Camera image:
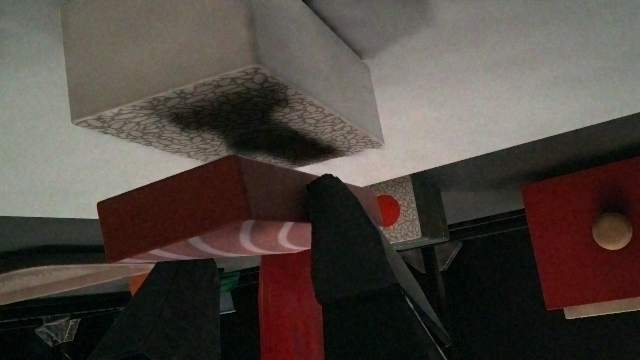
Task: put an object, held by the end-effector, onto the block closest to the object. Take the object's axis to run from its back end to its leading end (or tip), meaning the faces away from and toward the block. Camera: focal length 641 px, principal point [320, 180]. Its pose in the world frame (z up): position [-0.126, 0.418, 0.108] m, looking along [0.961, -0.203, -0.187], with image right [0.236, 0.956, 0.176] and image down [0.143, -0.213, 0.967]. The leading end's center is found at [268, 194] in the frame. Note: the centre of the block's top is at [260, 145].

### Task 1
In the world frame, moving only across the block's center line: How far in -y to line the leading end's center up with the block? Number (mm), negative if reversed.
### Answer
0.0
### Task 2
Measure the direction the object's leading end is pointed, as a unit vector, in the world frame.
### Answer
[-0.03, -0.07, -1.00]
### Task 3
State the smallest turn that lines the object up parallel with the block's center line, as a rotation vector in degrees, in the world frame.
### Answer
[4, -2, 0]
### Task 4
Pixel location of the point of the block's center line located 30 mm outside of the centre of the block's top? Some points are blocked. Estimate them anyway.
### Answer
[285, 293]
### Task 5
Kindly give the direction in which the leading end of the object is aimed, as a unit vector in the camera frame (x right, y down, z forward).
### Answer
[-0.25, -0.95, 0.17]
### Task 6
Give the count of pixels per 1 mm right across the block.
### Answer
5.0
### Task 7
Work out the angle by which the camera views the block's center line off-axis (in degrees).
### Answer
75
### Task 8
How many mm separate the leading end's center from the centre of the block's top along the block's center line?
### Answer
10.3 mm
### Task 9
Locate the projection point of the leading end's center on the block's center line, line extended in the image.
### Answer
[268, 194]
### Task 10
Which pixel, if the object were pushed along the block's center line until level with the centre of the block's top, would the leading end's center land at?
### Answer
[260, 145]
